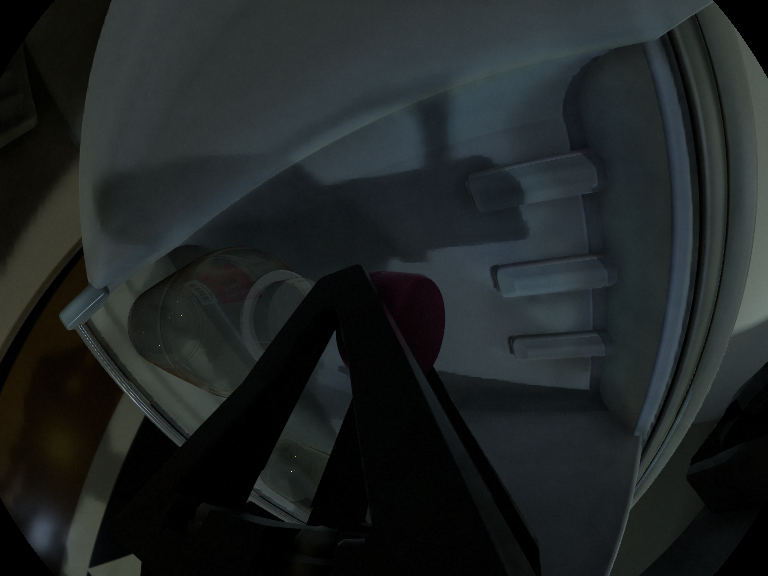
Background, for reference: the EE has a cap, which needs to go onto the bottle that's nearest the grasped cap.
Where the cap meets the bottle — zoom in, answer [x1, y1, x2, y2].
[210, 170, 490, 450]
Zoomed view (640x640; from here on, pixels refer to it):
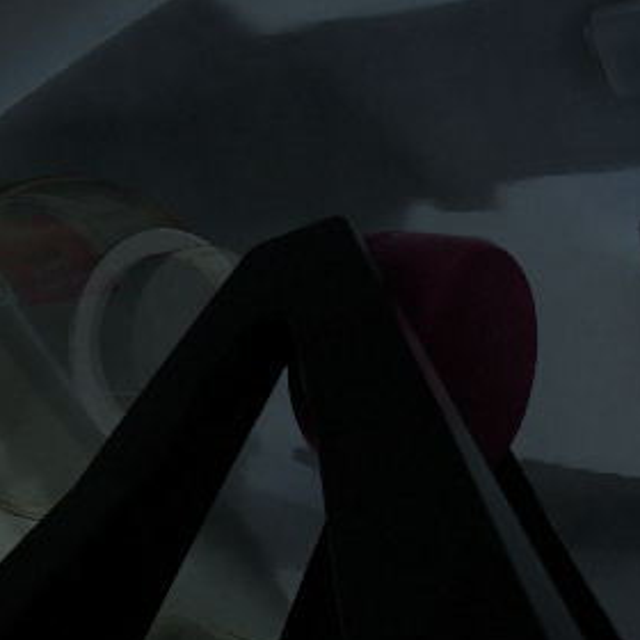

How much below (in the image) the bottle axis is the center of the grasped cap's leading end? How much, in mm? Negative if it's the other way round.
1.9

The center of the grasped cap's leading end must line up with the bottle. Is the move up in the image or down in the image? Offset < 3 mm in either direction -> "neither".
neither

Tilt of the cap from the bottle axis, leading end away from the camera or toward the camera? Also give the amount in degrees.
Away, 2 deg

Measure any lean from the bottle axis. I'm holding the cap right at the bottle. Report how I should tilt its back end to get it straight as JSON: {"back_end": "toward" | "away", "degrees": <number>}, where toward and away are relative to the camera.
{"back_end": "away", "degrees": 2}

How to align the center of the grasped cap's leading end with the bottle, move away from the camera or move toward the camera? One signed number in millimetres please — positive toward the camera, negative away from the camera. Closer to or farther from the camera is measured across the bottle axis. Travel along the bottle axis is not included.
13.1

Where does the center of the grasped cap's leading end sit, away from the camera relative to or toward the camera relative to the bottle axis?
Away

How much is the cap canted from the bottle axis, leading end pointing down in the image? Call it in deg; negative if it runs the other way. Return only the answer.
-11

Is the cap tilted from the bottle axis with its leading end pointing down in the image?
No
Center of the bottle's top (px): (215, 342)
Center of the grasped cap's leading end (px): (373, 351)
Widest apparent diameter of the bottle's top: 197 px
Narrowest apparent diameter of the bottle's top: 150 px
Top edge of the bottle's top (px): (213, 243)
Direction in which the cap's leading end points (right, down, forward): [-0.79, -0.08, 0.61]
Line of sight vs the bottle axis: 39 deg
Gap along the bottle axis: 15.3 mm
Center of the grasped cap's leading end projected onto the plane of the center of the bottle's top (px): (288, 354)
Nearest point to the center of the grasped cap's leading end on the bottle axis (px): (301, 338)
